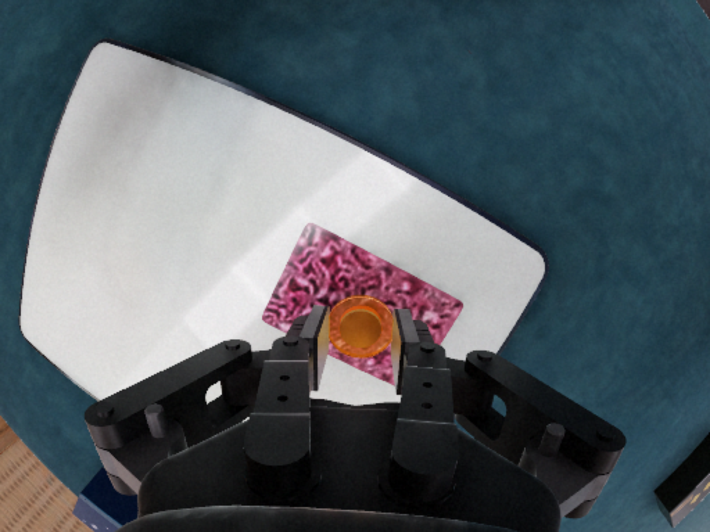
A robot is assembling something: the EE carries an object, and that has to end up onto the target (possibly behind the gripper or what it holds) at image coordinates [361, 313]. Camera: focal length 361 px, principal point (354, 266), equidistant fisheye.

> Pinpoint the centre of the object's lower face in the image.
(360, 324)
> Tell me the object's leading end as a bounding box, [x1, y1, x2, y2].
[327, 294, 393, 353]
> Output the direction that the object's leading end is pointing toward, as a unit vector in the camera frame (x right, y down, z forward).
[0.04, -0.28, 0.96]
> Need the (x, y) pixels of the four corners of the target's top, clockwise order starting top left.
(307, 219), (466, 303), (408, 392), (259, 319)
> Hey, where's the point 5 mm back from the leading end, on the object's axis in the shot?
(360, 329)
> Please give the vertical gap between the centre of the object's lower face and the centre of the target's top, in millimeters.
17.2
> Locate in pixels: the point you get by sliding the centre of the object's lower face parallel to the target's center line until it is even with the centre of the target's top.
(361, 312)
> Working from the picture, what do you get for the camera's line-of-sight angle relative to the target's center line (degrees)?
19
